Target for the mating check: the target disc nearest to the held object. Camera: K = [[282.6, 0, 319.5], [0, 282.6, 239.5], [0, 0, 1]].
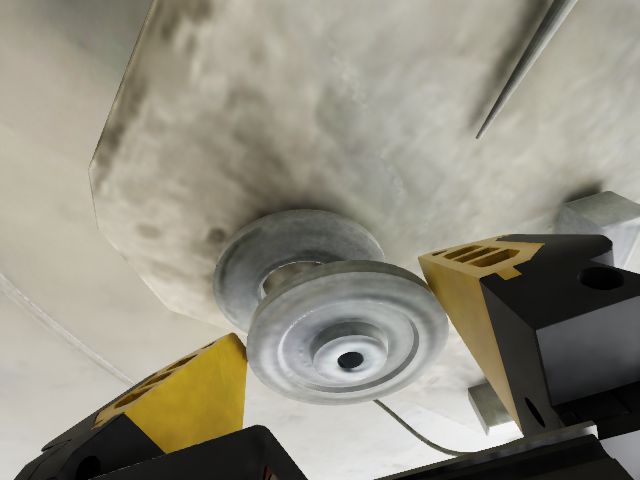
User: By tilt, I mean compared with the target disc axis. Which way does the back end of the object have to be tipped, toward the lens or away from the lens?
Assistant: Away from the lens

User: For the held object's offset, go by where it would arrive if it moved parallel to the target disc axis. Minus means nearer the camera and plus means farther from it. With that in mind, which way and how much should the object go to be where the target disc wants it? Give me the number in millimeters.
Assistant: -7.3 mm

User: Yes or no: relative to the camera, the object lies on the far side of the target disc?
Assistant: Yes
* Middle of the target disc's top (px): [304, 296]
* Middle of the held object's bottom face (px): [346, 337]
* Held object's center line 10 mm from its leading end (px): [349, 354]
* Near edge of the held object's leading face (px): [340, 260]
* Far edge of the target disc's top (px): [313, 344]
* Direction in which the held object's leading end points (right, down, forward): [-0.07, -0.53, 0.85]
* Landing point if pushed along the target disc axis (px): [339, 300]
